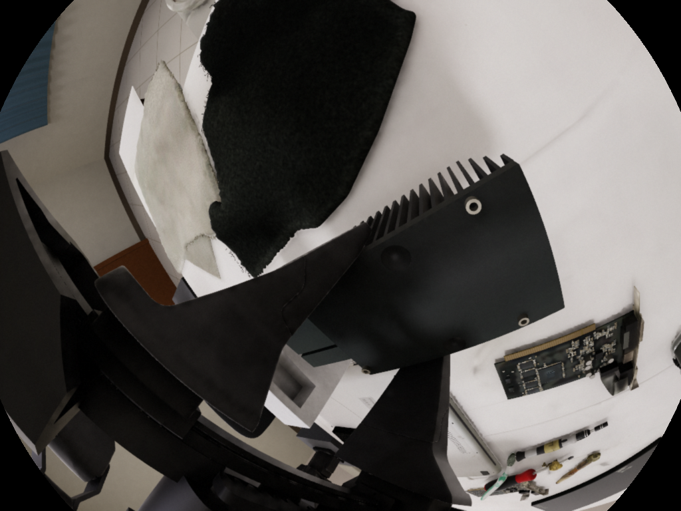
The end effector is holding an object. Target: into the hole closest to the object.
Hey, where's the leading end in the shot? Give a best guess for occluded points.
[288, 328]
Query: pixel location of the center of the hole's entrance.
[281, 370]
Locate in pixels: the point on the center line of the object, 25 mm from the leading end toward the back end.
[315, 317]
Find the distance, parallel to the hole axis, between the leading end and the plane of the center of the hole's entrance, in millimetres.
28.8 mm
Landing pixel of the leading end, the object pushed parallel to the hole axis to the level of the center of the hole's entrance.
[267, 336]
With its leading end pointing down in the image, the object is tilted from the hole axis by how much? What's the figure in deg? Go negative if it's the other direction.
1
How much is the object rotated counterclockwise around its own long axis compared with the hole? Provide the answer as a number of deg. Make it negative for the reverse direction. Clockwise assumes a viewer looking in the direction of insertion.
10
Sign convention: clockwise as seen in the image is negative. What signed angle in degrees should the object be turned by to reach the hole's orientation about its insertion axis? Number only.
-10
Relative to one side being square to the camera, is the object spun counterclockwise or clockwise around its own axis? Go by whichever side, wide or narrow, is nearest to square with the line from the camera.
counterclockwise
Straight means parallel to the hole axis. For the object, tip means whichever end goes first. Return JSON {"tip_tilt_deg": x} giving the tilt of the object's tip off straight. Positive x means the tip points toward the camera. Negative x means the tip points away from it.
{"tip_tilt_deg": 5}
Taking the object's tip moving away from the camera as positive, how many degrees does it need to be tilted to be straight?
5°
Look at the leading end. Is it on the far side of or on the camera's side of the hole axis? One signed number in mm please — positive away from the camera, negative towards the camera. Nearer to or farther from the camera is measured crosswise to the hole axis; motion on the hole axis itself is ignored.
-4.1
